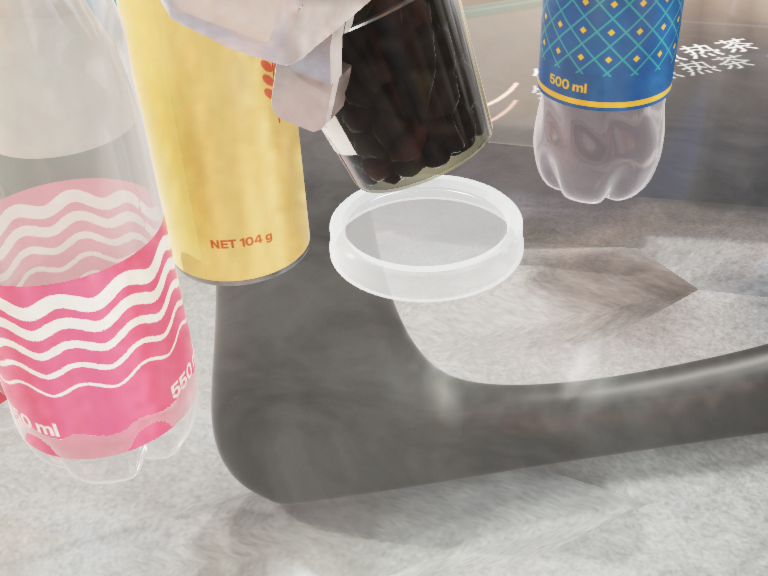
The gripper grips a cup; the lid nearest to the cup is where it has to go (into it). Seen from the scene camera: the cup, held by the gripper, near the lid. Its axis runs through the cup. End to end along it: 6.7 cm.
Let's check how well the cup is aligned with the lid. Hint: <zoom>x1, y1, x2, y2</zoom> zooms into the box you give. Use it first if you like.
<zoom>200, 0, 660, 460</zoom>
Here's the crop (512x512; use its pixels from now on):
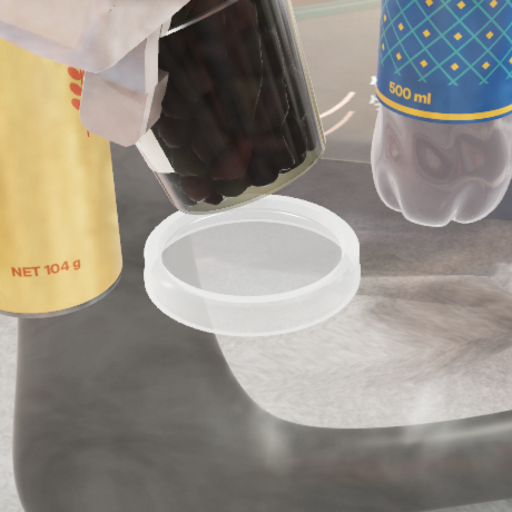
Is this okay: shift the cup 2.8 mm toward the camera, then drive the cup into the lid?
No. Swing the cup's tail end 20.6° right and 7.7° toward the camera, pivoting on its lower end. Then make that move, and push it straight in.
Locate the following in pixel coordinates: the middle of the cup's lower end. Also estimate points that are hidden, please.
[249, 174]
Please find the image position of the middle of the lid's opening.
[251, 243]
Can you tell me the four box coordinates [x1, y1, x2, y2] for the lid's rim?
[158, 199, 344, 295]
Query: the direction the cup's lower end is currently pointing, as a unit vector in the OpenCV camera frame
[0.39, 0.82, 0.42]
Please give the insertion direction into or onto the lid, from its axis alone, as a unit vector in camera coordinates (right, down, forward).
[0.04, 0.81, 0.58]
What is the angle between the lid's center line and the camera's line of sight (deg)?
58.9°
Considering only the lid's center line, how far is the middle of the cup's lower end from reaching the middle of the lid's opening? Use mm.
23.3 mm
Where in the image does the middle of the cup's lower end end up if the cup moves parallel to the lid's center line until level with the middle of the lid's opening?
[251, 239]
